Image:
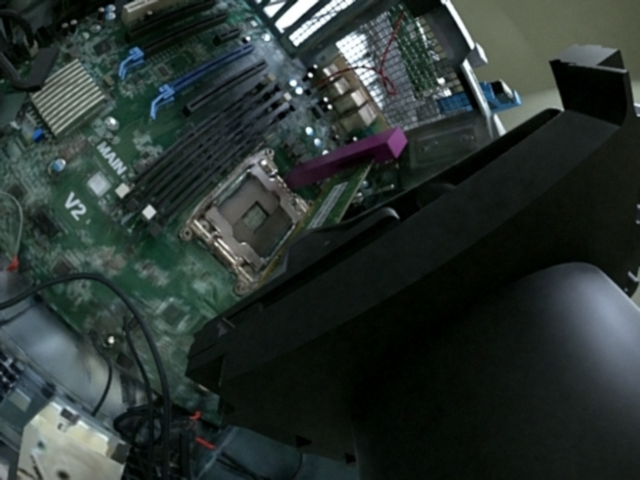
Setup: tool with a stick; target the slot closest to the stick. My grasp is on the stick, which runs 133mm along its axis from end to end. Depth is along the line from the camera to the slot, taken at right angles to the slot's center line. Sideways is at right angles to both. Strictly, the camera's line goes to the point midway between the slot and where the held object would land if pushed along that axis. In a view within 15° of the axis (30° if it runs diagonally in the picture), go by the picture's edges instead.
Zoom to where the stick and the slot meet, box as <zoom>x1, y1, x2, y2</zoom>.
<zoom>290, 130, 410, 250</zoom>
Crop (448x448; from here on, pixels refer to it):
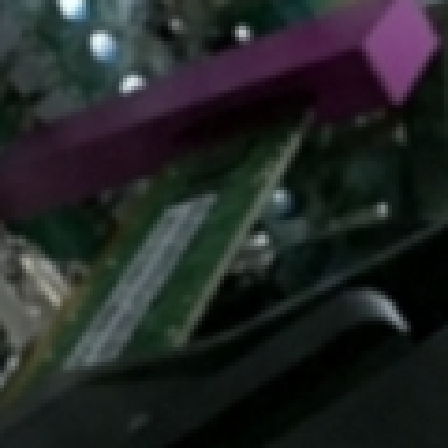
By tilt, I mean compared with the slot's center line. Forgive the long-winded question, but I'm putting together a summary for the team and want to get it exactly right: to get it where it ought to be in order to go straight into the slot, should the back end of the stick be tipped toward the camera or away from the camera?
Away
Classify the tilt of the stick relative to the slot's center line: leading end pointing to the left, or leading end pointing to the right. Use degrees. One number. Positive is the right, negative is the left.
-3
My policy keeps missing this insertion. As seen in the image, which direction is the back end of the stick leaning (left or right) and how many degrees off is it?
Right, 3 degrees
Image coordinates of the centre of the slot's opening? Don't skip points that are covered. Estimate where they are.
[241, 118]
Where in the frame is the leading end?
[235, 140]
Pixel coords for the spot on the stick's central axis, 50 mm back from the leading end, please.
[104, 344]
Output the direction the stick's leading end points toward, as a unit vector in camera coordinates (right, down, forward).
[0.43, -0.71, 0.56]
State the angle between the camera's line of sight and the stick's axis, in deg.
40°
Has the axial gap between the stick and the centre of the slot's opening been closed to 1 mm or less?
No
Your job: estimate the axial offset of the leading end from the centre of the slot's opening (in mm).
4.8 mm
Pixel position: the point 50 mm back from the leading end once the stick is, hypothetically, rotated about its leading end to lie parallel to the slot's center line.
[72, 347]
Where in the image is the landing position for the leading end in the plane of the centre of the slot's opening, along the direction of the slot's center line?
[248, 124]
